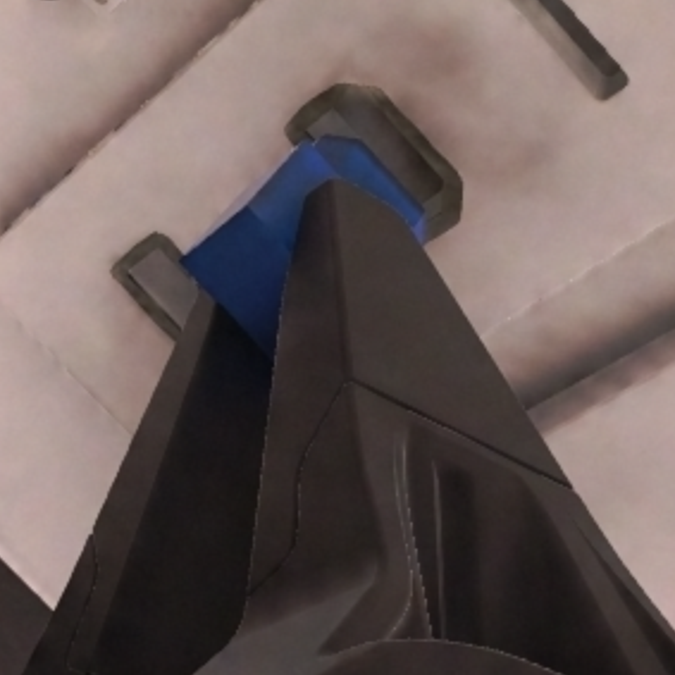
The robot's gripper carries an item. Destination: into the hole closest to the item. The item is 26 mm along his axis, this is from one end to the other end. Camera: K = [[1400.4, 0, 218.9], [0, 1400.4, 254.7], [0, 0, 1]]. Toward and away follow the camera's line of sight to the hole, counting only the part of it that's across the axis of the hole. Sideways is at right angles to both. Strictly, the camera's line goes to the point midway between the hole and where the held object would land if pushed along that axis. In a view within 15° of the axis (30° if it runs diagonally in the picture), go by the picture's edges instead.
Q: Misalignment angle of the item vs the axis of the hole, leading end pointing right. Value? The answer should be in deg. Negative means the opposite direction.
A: +4
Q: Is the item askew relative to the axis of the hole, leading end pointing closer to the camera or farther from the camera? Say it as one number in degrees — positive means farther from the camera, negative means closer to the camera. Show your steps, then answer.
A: If it were straight, the item would be seen about 31° from end-on
It's seen about 35° from end-on
Its tail end leans 35 - 31 = 4° farther from the camera, so its leading end points closer to the camera
So: -4
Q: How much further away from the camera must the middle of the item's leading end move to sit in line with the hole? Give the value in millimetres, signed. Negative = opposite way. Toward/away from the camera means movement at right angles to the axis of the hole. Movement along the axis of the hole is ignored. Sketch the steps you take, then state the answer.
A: Leading end at (368, 194), hole at (381, 165)
Gap along the axis ≈ 8.3 mm
Pushed straight in, it lands at (386, 163)
Its miss has a component of 3.7 px closer to the camera
Scale that way ≈ 7.19 px/mm
Offset = 3.7 / 7.19 = 0.5 mm
So: +0.5
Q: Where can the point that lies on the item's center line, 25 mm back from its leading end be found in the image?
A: (281, 305)
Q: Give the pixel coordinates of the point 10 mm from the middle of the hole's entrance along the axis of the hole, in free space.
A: (359, 202)
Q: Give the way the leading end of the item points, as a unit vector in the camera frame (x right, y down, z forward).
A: [0.44, -0.49, 0.75]
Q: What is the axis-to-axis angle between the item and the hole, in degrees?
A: 6°
